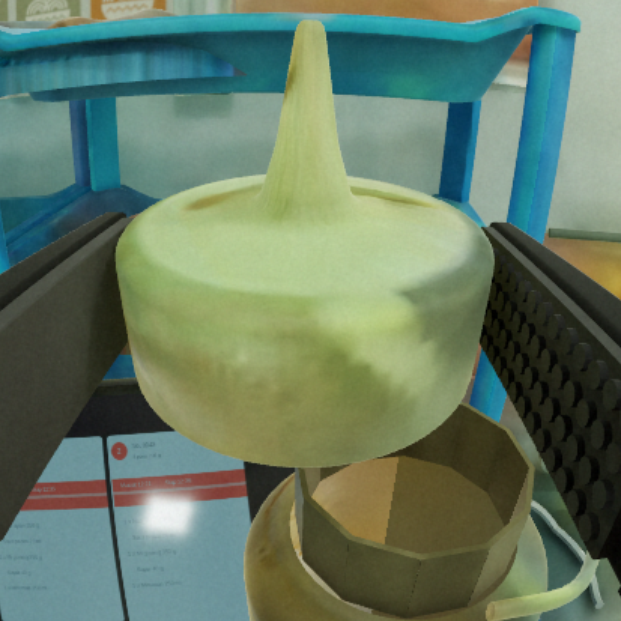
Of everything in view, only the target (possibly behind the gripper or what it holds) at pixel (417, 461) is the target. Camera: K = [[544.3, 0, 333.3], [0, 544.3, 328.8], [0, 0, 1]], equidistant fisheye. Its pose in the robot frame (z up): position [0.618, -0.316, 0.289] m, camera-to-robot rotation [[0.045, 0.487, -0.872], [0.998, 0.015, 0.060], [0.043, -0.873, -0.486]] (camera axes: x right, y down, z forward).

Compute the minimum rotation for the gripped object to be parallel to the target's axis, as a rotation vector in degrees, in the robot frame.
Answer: [0, -3, 0]

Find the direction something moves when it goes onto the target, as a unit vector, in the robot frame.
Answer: [0.00, 0.00, -1.00]

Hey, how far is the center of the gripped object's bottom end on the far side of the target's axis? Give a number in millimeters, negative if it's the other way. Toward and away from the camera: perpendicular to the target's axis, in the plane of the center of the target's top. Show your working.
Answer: Leading end at [303, 347], target at [417, 461]
Gap along the axis ≈ 32.9 mm
Pushed straight on, it lands at [302, 471]
Its miss has a component of 20.6 px nearer to the camera
Scale that way ≈ 2.94 px/mm
Offset = 20.6 / 2.94 = 7.0 mm
=> -7.0

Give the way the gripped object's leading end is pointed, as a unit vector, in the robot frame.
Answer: [-0.06, 0.00, -1.00]

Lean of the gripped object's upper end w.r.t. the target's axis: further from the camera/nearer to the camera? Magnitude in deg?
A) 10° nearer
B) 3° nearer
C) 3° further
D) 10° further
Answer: B

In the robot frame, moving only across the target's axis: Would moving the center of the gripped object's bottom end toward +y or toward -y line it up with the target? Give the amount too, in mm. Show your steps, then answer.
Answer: Move to the right ≈ 26.5 mm, along [0.15, 0.99, 0.00]
Move further from the camera ≈ 7.0 mm, along [-0.99, 0.15, 0.00]
y: 26.5 × 0.99 + 7.0 × 0.15 = 27.3 mm
=> +y, 27.3 mm

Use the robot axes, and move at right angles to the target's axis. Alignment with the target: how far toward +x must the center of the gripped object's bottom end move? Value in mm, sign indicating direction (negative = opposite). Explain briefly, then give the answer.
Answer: Move to the right ≈ 26.5 mm, along [0.15, 0.99, 0.00]
Move further from the camera ≈ 7.0 mm, along [-0.99, 0.15, 0.00]
x: 26.5 × 0.15 + 7.0 × -0.99 = -3.0 mm
=> -3.0
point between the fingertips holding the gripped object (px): [306, 257]
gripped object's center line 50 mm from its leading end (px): [309, 78]
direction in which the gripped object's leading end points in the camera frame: [-0.04, 0.85, 0.53]
